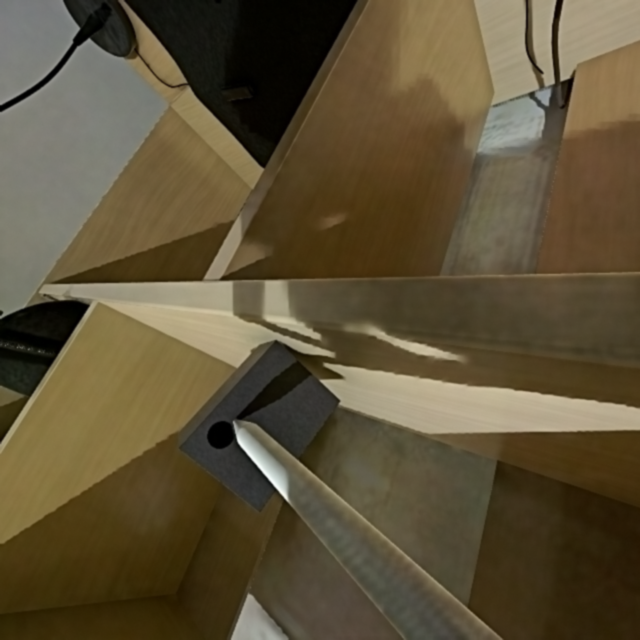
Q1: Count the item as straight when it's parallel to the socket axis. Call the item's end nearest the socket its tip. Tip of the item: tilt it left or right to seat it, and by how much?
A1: Right by 8°
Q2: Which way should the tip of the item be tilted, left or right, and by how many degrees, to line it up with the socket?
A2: Right, 8 degrees
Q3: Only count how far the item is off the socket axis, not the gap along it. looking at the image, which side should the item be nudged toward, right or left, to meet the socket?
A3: left
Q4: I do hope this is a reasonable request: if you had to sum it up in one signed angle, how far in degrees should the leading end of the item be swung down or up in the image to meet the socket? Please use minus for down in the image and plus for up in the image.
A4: -9°
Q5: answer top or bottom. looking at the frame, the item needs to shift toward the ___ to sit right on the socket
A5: bottom
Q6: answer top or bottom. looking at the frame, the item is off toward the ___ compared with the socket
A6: top
